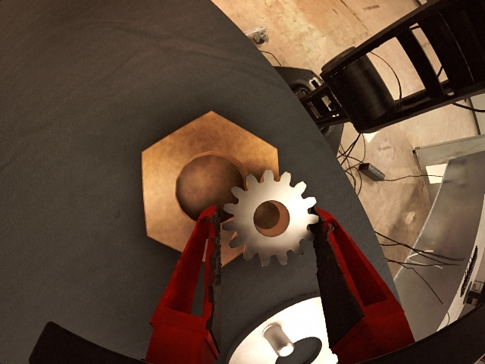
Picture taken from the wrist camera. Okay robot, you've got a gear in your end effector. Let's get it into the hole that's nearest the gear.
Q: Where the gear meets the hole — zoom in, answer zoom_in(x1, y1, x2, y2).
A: zoom_in(80, 80, 340, 340)
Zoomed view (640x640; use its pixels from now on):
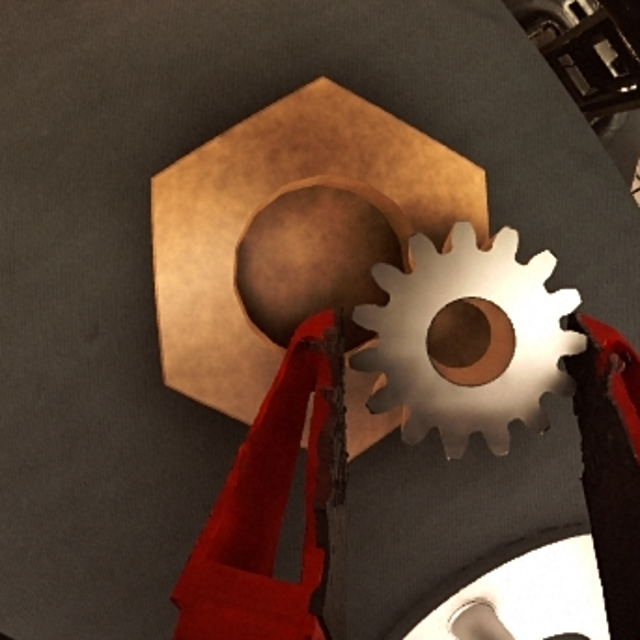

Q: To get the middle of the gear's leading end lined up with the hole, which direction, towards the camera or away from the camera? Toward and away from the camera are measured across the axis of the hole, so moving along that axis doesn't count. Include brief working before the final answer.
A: Leading end at (457, 334), hole at (330, 272)
Gap along the axis ≈ 7.9 mm
Pushed straight in, it lands at (444, 330)
Its miss has a component of 125.6 px away from the camera
Scale that way ≈ 4.27 px/mm
Offset = 125.6 / 4.27 = 29.4 mm
Final answer: towards

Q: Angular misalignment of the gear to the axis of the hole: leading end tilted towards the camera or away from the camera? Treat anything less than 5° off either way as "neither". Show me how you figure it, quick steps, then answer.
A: If it were straight, the gear would be seen about 24° from end-on
It's seen about 6° from end-on
Its back end leans 24 - 6 = 18° towards the camera, so its leading end points away from the camera
Final answer: away

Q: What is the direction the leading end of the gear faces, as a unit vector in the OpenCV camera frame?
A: [0.02, 0.11, 0.99]
